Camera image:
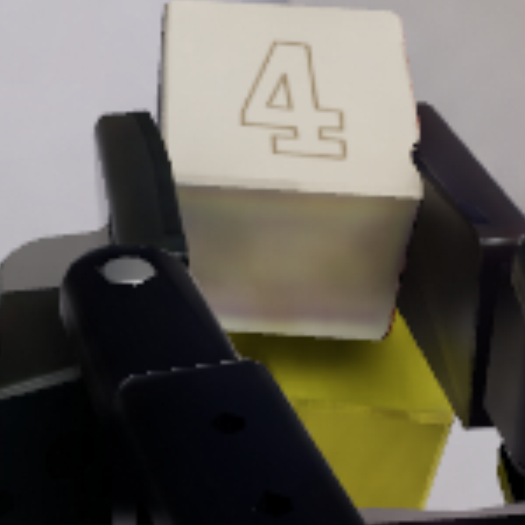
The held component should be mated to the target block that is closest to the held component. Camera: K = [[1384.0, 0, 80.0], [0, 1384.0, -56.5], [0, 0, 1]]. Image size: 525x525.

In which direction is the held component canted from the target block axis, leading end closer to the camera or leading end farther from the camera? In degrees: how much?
3° farther
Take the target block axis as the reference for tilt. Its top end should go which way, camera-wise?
Away from the camera.
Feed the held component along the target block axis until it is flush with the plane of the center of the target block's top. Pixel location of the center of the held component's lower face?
(258, 271)
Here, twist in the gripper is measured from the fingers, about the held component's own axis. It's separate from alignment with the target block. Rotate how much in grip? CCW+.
+7°
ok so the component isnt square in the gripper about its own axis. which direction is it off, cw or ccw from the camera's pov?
cw
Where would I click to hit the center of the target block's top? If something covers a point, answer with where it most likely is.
(330, 306)
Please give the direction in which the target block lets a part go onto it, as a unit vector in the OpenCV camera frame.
[-0.03, 0.79, 0.61]
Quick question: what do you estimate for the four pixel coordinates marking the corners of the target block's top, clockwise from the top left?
(220, 204), (439, 230), (457, 424), (207, 391)
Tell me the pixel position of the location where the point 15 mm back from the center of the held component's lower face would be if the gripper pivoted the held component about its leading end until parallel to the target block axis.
(277, 159)
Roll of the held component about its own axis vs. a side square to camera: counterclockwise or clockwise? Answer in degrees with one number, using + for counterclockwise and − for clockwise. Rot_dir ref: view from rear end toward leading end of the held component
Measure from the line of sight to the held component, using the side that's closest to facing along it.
10
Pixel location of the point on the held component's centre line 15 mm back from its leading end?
(276, 163)
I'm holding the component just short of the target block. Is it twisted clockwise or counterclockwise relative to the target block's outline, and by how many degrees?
Counterclockwise, 4 degrees.
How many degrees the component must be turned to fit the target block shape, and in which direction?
4° clockwise
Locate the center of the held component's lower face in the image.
(264, 238)
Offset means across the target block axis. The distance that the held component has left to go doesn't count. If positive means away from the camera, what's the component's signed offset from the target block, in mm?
+3 mm
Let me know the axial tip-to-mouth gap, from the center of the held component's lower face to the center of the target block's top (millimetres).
7
